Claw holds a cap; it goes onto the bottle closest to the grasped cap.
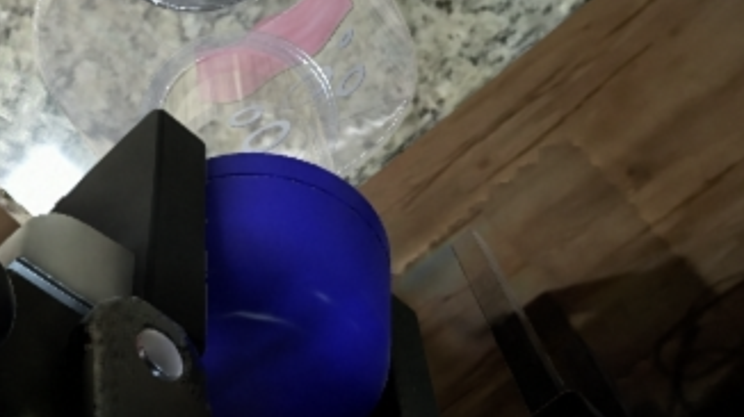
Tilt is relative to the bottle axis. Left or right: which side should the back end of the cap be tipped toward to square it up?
Right
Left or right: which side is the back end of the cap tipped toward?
Left
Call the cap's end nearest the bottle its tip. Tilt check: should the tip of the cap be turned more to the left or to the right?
left
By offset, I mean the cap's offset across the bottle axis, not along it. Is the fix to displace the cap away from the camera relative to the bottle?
Yes
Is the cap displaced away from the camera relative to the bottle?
No
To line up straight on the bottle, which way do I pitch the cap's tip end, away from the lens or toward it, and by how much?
Away from the lens, 11.7°
